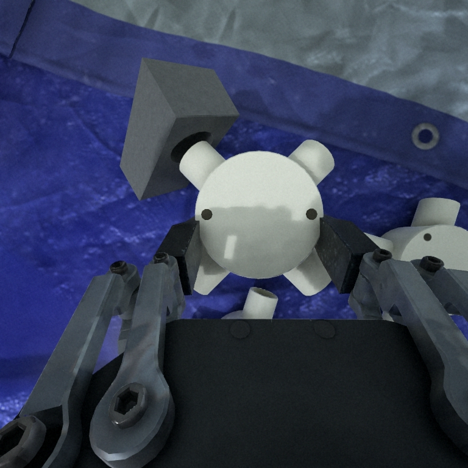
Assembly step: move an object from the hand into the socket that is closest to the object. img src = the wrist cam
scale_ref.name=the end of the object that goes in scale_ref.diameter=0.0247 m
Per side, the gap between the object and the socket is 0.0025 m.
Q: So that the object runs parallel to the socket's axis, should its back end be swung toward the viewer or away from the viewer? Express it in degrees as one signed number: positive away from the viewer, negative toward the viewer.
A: +0.8

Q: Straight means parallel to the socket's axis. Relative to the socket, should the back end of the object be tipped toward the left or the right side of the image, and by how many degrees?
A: Toward the left side, 15.4 degrees

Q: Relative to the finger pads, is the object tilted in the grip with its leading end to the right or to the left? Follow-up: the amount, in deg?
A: Left, 43.9 degrees

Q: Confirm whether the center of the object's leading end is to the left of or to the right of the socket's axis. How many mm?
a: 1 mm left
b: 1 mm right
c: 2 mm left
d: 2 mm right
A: c
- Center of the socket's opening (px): (192, 148)
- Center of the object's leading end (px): (193, 156)
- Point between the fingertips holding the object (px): (255, 212)
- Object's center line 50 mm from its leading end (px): (250, 213)
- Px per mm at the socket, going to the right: 1.6
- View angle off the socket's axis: 64.7 degrees
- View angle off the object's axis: 66.6 degrees
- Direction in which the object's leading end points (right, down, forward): [-0.71, -0.71, 0.03]
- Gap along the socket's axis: 5 mm
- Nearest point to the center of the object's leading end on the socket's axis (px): (196, 155)
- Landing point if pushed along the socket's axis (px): (189, 150)
